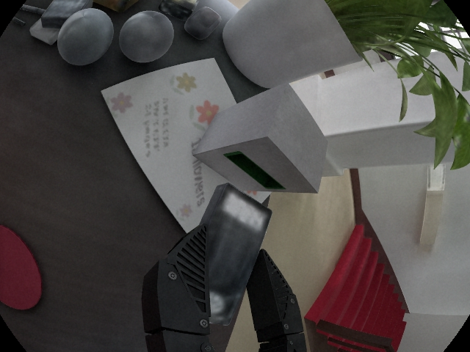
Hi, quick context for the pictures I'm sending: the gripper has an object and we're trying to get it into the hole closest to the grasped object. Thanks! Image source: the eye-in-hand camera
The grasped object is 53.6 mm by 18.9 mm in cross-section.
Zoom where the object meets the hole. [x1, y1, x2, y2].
[130, 100, 360, 330]
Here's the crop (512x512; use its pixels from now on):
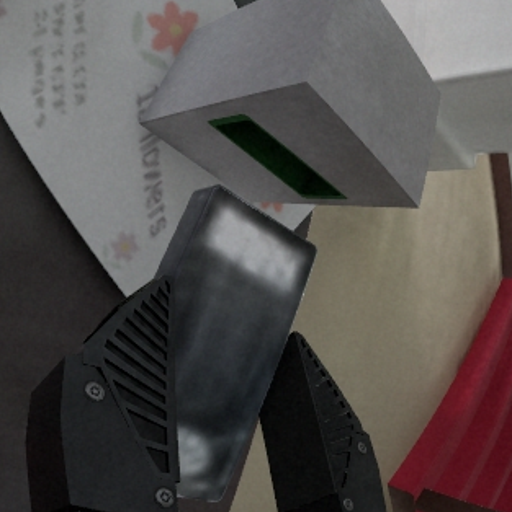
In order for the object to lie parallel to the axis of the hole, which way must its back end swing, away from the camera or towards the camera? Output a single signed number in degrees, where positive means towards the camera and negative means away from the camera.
-5
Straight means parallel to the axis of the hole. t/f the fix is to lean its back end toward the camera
false
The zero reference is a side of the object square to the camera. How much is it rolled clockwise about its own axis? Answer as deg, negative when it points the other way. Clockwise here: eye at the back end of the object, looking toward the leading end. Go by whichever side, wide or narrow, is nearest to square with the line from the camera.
+33
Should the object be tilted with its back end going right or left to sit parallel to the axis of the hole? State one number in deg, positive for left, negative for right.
0
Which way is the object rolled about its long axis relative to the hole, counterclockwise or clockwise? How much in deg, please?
8° counterclockwise
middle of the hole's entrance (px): [281, 162]
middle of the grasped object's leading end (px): [259, 218]
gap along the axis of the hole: 25.3 mm
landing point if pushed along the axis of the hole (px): [281, 162]
